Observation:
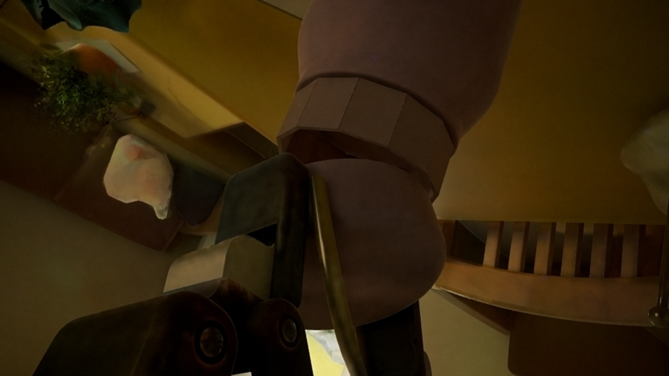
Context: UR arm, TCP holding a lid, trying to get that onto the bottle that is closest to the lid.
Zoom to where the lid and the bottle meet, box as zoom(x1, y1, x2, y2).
zoom(180, 6, 550, 376)
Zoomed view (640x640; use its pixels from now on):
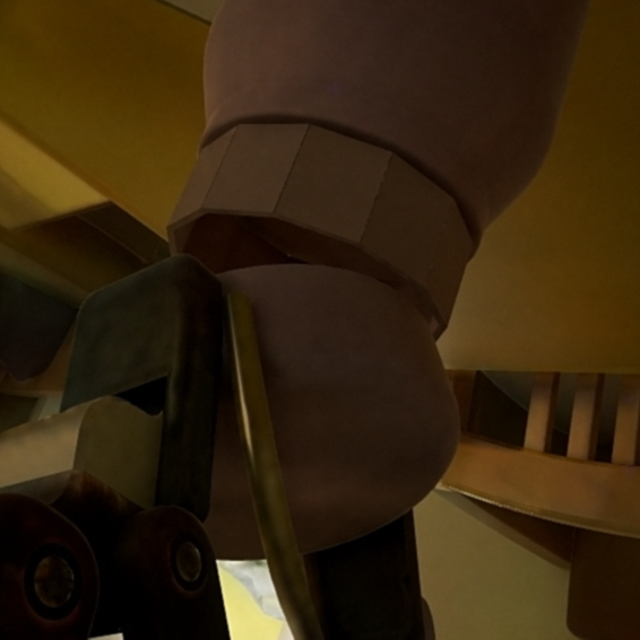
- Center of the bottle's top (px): (301, 291)
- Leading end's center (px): (264, 384)
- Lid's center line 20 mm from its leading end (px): (282, 485)
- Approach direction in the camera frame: [0.35, -0.87, 0.34]
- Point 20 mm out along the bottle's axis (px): (262, 391)
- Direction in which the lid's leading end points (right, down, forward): [-0.14, -0.74, 0.66]
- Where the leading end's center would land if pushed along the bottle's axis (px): (300, 291)
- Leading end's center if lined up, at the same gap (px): (265, 384)
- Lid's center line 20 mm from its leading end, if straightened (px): (223, 494)
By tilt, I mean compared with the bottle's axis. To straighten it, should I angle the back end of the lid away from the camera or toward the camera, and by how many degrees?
Away from the camera, 25 degrees
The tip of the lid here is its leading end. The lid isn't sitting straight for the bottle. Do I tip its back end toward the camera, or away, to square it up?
Away
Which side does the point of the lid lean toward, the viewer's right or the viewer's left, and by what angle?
The viewer's left, 24°
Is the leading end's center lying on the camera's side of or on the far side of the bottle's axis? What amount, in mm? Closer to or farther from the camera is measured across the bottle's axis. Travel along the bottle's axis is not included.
0.3 mm to the far side
